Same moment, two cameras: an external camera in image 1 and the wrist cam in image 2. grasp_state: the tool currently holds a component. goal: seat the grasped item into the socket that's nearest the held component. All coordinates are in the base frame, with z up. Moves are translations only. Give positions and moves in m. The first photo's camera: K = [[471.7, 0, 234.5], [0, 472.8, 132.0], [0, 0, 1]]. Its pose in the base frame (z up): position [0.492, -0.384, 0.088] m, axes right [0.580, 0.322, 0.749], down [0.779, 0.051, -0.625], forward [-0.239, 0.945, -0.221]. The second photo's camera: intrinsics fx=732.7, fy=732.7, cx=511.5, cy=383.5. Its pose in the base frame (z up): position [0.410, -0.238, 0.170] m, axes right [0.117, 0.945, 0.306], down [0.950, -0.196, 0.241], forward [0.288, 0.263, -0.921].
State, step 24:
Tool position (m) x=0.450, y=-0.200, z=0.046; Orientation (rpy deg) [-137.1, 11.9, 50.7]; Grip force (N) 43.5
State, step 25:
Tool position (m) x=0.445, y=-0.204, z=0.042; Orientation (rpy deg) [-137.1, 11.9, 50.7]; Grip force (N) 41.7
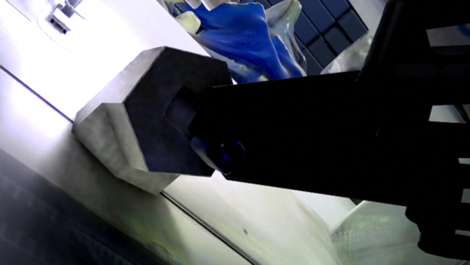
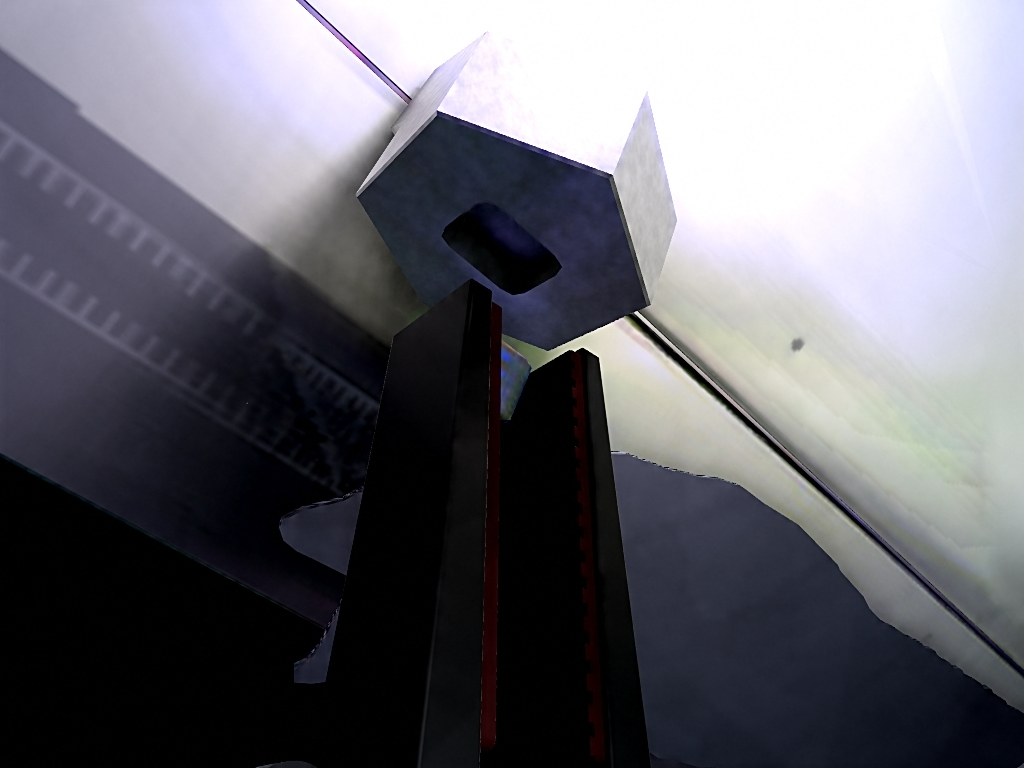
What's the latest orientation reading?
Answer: [-137.1, 11.9, 50.7]

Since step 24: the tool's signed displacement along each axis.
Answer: x=-0.005, y=-0.004, z=-0.004

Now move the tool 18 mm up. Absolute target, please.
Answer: x=0.445, y=-0.204, z=0.060

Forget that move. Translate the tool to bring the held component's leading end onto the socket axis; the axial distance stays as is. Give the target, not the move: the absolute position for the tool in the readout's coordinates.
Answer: x=0.435, y=-0.207, z=0.049
